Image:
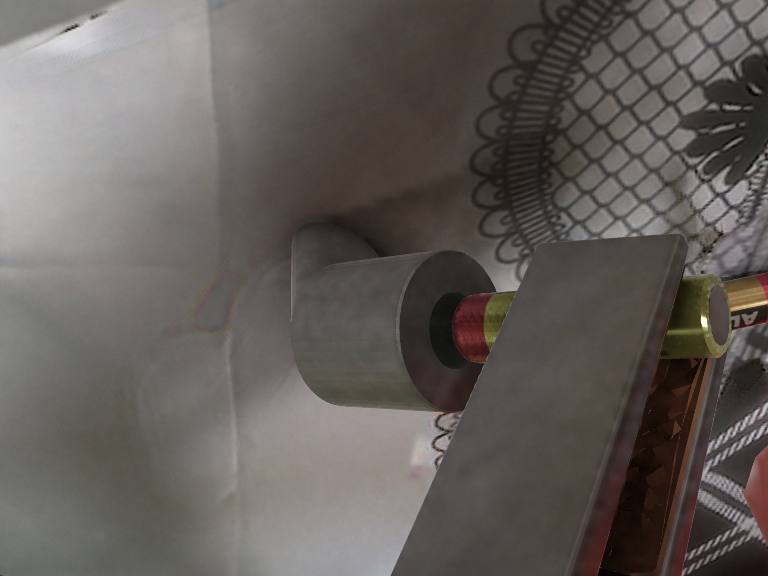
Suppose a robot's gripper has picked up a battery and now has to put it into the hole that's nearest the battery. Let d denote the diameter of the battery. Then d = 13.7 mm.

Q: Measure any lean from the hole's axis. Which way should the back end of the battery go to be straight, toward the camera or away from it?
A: Toward the camera, by 6°.

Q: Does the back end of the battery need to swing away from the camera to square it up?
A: No

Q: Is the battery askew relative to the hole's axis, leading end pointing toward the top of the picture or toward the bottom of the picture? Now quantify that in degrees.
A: Down, 1°

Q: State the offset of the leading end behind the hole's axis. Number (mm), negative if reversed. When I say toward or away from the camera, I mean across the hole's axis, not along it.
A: -5

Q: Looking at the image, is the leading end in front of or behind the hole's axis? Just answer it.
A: In front

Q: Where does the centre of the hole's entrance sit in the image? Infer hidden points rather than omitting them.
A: [455, 330]

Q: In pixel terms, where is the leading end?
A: [463, 329]

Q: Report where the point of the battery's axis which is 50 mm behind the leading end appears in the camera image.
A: [718, 315]

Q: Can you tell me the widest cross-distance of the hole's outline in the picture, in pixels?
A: 77 px

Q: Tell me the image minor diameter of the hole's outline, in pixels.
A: 50 px

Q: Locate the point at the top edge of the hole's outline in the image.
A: [453, 291]

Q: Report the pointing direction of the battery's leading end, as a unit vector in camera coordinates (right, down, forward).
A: [-0.77, 0.08, 0.63]

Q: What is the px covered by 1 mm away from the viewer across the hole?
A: 3.1

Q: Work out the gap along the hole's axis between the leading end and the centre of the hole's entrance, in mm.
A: 7 mm

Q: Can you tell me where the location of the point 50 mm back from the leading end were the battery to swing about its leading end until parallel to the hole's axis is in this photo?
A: [706, 320]

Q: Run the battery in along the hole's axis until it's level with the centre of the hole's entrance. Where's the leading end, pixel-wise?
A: [438, 330]

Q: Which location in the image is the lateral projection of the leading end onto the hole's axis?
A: [480, 329]

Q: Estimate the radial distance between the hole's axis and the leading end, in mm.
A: 5 mm
